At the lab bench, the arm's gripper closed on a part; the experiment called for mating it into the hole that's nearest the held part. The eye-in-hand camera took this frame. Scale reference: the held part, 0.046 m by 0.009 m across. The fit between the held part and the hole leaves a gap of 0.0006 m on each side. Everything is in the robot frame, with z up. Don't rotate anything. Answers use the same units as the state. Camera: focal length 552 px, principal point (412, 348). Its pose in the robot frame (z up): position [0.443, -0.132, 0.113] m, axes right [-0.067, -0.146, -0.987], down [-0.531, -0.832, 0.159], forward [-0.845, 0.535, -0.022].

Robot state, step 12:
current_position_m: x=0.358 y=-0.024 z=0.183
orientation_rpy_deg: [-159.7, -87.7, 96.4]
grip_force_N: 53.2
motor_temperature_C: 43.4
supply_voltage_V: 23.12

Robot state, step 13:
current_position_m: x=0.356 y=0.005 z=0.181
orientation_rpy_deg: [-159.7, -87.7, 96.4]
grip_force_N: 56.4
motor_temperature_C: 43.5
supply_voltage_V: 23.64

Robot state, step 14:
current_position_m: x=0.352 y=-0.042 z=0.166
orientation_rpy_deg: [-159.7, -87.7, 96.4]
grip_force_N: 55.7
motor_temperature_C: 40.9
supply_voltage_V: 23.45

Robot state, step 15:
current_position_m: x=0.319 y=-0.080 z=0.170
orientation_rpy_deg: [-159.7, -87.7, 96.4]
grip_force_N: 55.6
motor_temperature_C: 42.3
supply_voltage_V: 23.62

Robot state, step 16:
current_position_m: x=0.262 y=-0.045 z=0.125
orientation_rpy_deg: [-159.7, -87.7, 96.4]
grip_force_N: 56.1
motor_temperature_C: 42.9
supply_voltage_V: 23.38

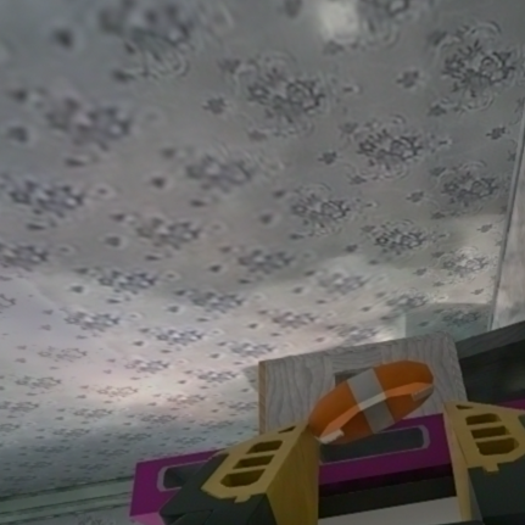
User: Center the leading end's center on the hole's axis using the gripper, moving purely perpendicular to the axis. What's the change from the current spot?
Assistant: x=0.000 y=0.004 z=0.007

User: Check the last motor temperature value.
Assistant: 42.9 C

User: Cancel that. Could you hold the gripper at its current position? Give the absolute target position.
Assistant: x=0.262 y=-0.045 z=0.125
